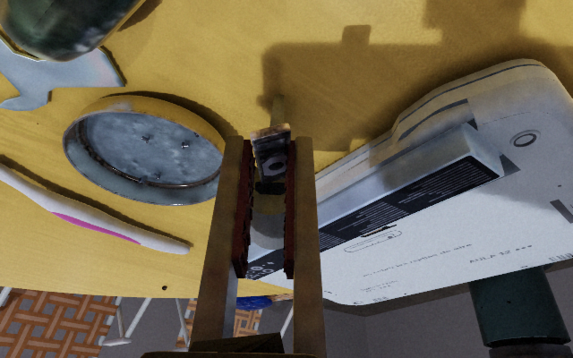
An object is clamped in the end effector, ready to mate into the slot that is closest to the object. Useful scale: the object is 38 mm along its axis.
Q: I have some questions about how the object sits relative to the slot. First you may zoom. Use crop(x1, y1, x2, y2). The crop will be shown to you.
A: crop(180, 70, 350, 240)
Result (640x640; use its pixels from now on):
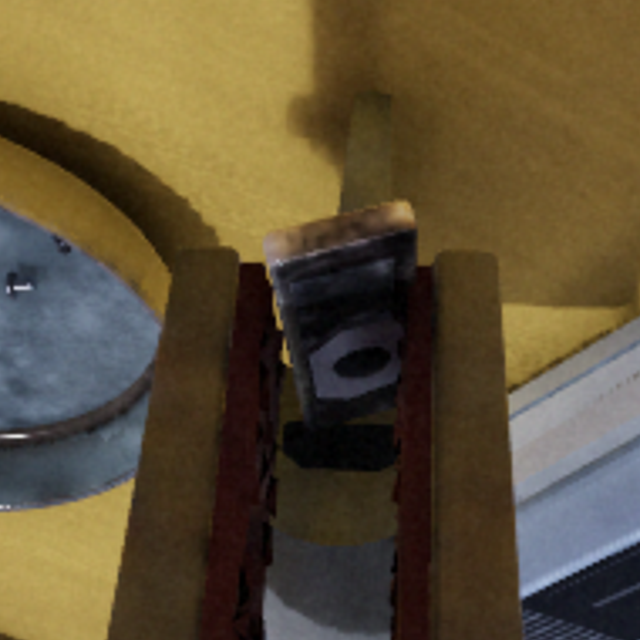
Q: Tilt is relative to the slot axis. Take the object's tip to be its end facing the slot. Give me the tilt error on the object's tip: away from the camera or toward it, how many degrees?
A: Away from the camera, 13°
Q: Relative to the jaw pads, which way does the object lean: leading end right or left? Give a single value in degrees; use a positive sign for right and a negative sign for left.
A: -1
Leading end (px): (357, 407)
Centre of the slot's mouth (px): (343, 446)
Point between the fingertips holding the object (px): (340, 317)
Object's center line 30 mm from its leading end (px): (346, 274)
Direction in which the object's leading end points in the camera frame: [0.00, 0.35, 0.94]
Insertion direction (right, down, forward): [-0.01, 0.55, 0.83]
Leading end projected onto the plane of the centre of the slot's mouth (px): (358, 447)
